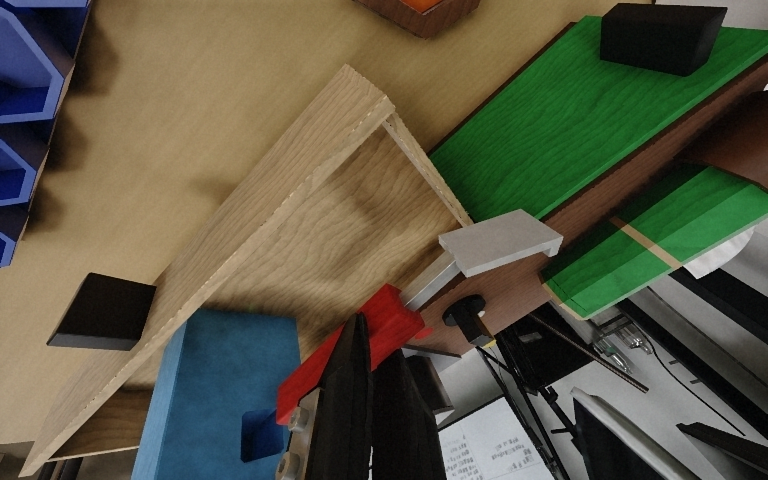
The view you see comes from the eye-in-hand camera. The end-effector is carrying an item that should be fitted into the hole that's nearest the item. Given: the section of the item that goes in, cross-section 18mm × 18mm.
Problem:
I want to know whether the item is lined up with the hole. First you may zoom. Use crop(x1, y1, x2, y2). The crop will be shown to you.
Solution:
crop(210, 350, 340, 480)
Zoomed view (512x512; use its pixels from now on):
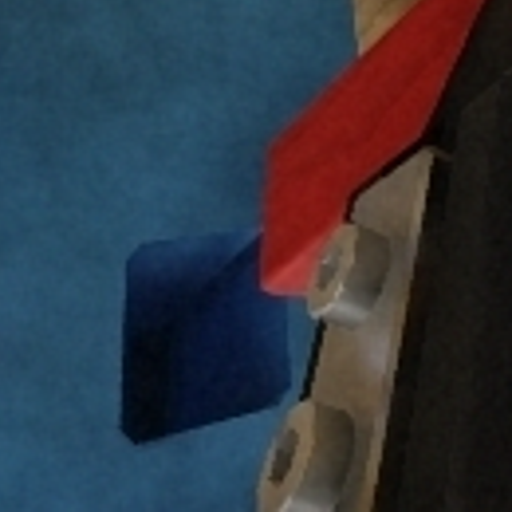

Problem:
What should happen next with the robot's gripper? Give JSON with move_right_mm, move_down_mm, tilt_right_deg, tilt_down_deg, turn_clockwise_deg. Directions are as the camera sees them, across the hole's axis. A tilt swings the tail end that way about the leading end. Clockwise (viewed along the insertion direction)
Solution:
{"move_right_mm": -2.2, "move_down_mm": 3.5, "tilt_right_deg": -3, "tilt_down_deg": 5, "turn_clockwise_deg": -9}

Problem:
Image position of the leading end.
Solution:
(323, 221)

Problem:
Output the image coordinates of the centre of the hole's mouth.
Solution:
(209, 323)

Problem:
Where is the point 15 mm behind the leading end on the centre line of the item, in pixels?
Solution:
(394, 157)

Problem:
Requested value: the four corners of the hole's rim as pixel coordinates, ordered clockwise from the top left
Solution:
(126, 245), (281, 223), (292, 402), (119, 448)

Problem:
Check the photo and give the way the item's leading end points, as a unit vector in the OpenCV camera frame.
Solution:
[-0.67, 0.69, 0.26]

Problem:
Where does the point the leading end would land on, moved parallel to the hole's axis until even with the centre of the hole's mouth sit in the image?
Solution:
(234, 300)

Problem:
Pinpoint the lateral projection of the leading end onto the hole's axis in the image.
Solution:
(299, 244)
